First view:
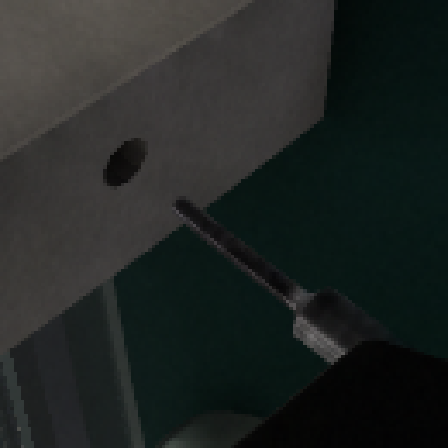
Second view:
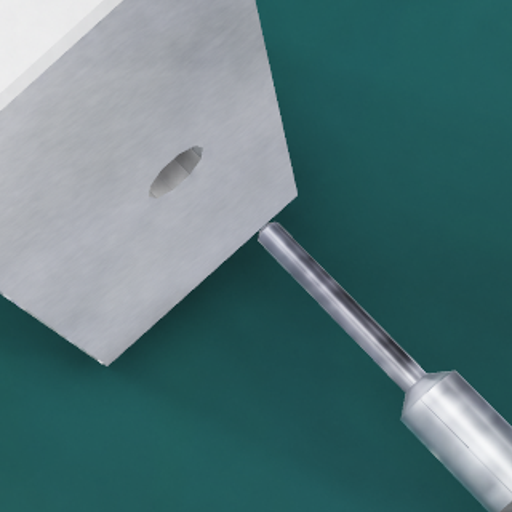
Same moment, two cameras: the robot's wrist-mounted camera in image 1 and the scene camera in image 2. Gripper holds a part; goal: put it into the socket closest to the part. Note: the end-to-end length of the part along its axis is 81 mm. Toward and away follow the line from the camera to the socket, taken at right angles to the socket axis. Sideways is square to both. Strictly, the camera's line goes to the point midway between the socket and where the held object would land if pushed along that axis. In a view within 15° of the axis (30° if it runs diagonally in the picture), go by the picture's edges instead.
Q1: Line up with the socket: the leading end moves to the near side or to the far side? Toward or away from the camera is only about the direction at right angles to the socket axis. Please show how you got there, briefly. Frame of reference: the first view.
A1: The first view: leading end at (176, 203), socket at (125, 162)
The second view: leading end at (264, 228), socket at (175, 172)
Let g be the gap along the axis, d the offset away from the first view's camera, and s the offset downward in the first view
s ≈ 0.0 mm
In the first view it looks 6.7 mm out along the axis: 0.85 g + 0.53 d = 6.7
In the second view it looks 2.1 mm across the axis (right is positive): -0.91 d - 0.41 s = 2.1
Solving: g = 9.3 mm, d = -2.3 mm
Answer: Far side
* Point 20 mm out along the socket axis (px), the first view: (258, 266)
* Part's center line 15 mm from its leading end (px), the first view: (282, 287)
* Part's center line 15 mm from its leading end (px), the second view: (391, 357)
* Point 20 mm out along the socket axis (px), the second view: (334, 337)
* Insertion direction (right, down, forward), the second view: [-0.63, -0.70, 0.35]
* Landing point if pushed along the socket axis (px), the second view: (191, 152)
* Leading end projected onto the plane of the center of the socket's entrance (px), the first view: (116, 155)
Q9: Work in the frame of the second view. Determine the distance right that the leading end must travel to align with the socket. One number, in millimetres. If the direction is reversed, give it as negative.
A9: -2.1
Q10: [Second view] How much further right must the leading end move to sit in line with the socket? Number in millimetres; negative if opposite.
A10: -2.1
